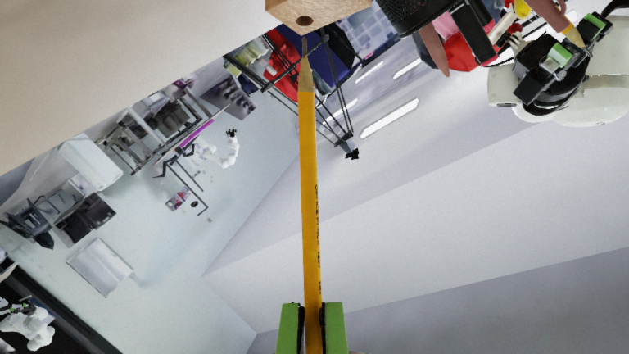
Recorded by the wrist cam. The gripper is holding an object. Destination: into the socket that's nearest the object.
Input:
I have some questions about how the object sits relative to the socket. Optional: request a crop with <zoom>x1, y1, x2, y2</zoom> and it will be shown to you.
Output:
<zoom>260, 0, 360, 100</zoom>
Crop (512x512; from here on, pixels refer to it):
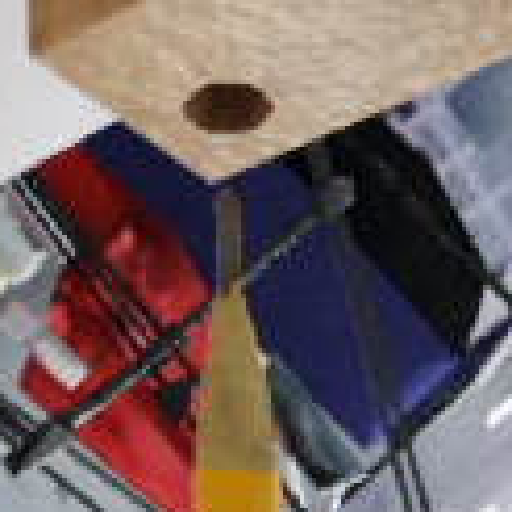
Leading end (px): (226, 187)
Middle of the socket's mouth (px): (228, 108)
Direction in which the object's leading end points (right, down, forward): [-0.03, -1.00, 0.08]
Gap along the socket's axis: 9 mm
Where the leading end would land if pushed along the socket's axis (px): (223, 97)
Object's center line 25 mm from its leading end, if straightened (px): (235, 459)
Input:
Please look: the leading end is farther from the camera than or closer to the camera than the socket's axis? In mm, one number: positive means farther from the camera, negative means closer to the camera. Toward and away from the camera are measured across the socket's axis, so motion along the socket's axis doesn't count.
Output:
-2
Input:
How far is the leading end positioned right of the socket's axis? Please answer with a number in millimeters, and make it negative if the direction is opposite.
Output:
0
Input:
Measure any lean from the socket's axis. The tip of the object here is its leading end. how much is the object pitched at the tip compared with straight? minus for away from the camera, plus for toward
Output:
+5°
